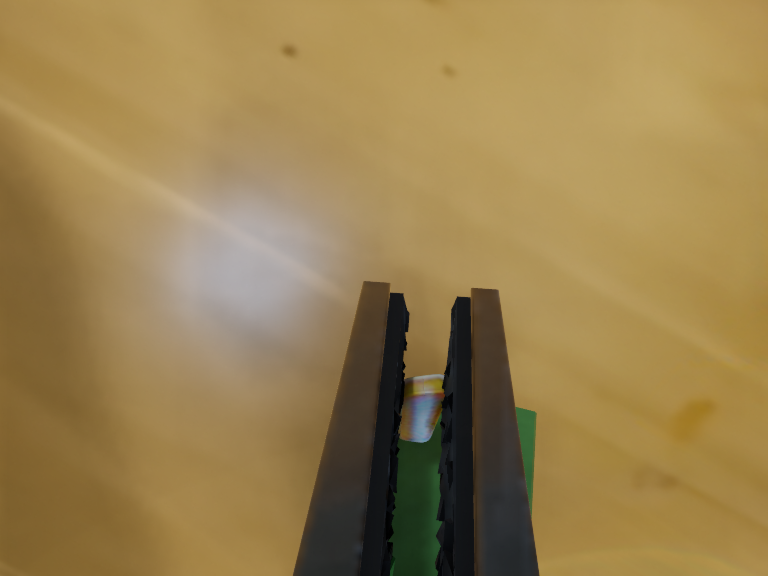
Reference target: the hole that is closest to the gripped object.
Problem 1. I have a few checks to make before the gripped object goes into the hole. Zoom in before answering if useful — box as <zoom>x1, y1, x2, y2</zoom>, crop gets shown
<zoom>250, 286, 540, 576</zoom>
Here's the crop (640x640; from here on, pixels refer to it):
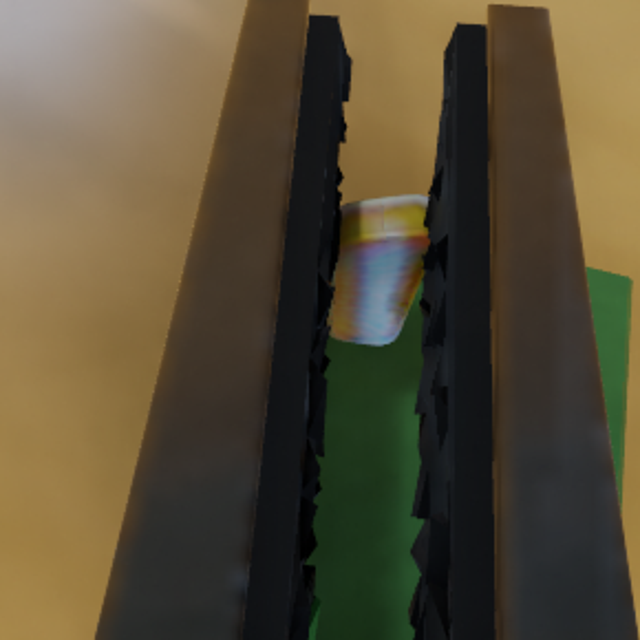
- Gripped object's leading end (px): [360, 333]
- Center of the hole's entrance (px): [267, 613]
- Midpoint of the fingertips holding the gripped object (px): [388, 140]
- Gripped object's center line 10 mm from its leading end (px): [380, 254]
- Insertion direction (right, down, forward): [-0.18, 0.67, 0.72]
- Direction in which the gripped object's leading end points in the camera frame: [-0.12, 0.68, 0.72]
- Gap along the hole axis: 30.2 mm
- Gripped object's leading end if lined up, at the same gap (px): [341, 427]
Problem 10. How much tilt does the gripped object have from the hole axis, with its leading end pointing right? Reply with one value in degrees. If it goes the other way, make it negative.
4
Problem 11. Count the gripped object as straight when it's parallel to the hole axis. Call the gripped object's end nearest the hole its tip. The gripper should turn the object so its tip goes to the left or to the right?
So the tip goes to the left.
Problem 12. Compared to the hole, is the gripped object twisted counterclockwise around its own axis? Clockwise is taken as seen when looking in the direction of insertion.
Yes
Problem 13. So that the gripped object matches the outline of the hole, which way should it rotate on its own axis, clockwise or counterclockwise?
Clockwise
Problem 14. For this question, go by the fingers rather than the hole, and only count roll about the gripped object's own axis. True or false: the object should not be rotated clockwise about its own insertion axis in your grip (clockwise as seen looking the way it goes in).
False
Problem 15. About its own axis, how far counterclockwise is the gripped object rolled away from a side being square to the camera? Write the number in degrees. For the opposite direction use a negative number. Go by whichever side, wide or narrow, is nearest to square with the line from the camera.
15
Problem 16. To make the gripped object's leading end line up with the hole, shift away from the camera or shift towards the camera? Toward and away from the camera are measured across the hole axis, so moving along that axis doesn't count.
Towards
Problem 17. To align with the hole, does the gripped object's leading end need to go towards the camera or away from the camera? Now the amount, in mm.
8.2 mm towards
